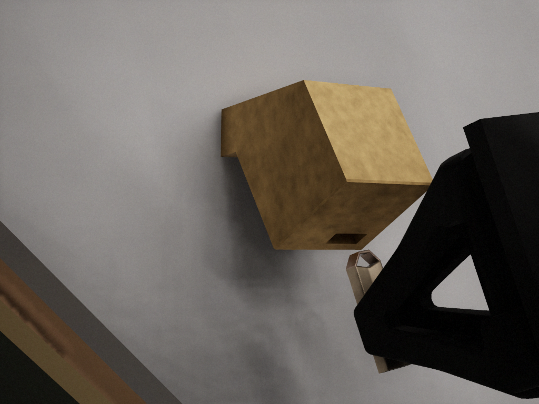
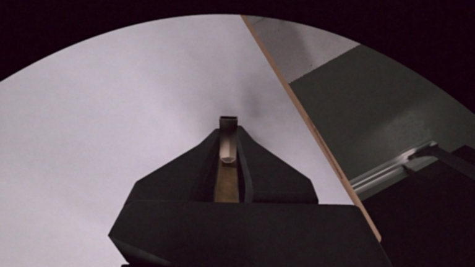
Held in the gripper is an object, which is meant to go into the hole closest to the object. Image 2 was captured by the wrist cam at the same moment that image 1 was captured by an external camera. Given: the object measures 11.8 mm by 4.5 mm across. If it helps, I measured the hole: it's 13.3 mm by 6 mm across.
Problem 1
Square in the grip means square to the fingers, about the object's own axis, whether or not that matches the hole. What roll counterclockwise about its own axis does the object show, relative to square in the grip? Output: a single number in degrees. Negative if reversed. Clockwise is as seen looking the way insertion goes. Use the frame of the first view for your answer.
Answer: 0
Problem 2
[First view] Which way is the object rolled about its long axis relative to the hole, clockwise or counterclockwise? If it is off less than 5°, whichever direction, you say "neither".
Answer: neither
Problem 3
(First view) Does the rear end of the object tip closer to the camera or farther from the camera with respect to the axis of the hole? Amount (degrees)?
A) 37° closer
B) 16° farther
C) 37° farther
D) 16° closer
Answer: B
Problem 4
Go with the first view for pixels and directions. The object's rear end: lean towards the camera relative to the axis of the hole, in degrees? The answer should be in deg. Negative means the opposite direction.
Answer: -16
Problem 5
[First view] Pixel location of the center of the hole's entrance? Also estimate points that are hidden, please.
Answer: (346, 238)
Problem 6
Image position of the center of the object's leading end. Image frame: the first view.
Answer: (359, 252)
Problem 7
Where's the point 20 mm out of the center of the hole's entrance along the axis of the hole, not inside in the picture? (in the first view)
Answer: (369, 294)
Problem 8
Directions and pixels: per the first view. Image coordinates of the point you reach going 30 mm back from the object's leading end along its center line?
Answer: (388, 345)
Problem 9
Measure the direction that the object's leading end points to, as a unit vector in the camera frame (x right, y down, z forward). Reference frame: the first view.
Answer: [-0.29, -0.94, 0.15]
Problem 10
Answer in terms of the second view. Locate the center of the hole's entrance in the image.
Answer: (230, 164)
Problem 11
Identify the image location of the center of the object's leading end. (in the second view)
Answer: (228, 160)
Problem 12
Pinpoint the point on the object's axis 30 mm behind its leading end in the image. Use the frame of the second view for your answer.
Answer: (228, 127)
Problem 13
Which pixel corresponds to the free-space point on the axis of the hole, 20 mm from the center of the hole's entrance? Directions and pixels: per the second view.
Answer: (235, 149)
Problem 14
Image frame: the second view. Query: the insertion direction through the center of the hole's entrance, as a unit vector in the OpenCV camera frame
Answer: [-0.19, 0.61, 0.77]
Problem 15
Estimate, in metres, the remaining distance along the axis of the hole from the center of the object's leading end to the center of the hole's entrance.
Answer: 0.0052 m
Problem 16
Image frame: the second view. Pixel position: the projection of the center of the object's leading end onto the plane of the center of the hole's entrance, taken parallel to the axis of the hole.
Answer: (227, 164)
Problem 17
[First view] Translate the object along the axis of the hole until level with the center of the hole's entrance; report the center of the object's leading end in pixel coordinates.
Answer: (353, 238)
